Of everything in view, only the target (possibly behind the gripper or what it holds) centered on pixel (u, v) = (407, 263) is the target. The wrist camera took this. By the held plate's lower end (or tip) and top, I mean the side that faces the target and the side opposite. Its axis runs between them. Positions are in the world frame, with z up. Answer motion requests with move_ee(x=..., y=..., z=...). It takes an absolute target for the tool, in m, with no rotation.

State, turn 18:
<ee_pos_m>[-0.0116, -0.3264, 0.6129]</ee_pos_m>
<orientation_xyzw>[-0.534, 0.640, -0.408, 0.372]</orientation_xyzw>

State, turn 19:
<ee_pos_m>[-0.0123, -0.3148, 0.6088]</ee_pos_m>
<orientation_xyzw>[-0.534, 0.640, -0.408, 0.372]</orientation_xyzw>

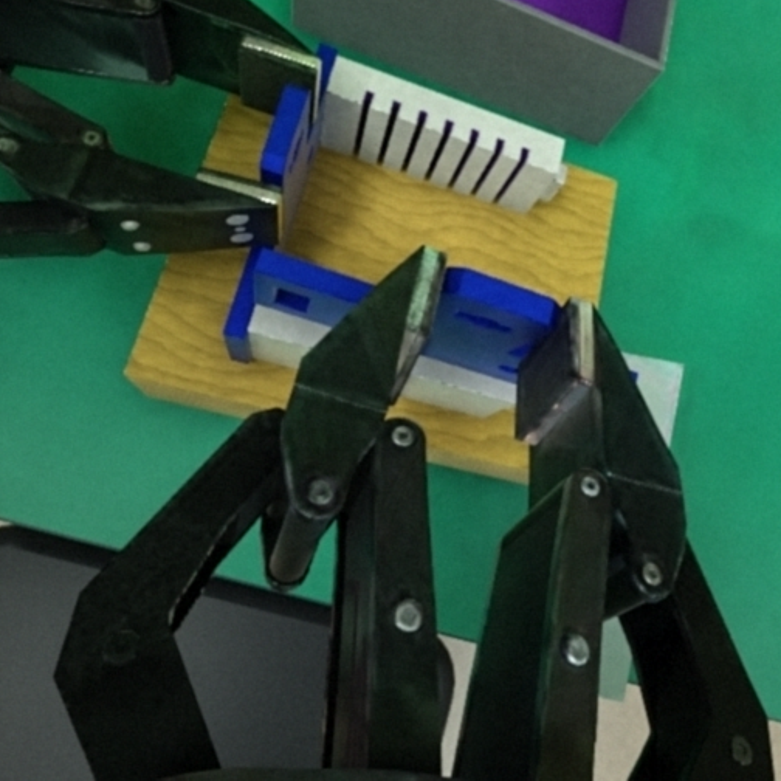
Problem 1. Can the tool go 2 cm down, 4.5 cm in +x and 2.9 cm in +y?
move_ee(x=0.0327, y=-0.2858, z=0.5888)
